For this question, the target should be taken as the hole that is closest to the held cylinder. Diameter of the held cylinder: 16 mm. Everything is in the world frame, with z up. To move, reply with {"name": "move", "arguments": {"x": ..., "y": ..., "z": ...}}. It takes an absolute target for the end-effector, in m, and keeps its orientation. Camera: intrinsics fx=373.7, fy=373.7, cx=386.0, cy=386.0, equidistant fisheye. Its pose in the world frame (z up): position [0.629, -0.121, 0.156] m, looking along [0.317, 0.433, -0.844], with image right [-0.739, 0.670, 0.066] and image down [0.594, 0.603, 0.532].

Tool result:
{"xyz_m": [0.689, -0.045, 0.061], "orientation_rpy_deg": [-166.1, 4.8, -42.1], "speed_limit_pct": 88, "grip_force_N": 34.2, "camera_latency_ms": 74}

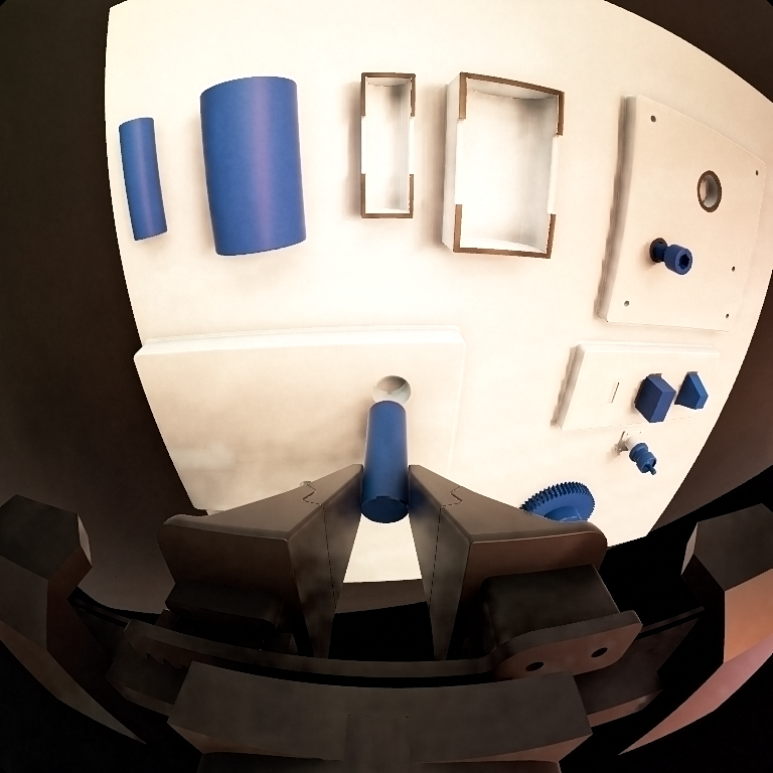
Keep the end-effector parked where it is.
{"name": "move", "arguments": {"x": 0.689, "y": -0.045, "z": 0.061}}
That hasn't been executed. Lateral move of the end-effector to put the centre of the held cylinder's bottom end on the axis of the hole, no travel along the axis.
{"name": "move", "arguments": {"x": 0.684, "y": -0.047, "z": 0.061}}
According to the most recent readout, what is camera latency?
74 ms
